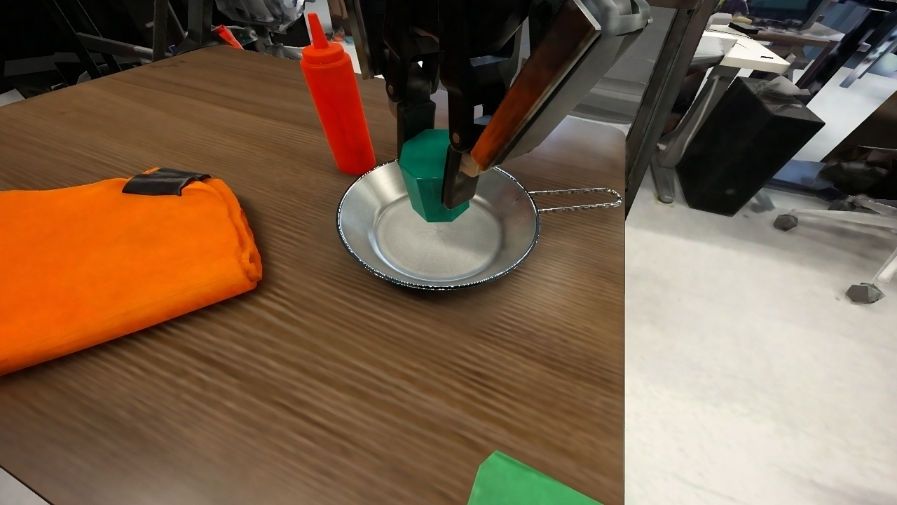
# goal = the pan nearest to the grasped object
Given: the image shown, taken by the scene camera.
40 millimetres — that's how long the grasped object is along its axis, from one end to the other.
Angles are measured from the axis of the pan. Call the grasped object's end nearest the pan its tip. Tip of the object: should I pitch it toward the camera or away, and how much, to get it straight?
Toward, 13°
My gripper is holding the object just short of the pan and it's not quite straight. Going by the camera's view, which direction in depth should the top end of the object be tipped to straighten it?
Away from the camera
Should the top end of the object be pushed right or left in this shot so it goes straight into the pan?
Right.
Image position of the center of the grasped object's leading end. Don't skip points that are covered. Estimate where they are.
(441, 198)
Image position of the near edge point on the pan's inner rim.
(436, 285)
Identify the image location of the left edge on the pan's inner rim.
(342, 203)
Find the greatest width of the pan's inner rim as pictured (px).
194 px
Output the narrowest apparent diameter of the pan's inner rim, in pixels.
128 px
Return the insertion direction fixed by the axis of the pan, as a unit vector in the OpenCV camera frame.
[-0.05, 0.67, 0.75]
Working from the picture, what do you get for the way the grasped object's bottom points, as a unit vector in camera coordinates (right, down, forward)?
[0.09, 0.48, 0.87]
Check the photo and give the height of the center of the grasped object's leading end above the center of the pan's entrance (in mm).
8.9 mm
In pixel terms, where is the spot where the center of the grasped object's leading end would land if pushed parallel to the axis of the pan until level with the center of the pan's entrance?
(441, 209)
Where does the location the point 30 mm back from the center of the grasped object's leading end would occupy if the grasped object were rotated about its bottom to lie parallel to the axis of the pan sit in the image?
(443, 157)
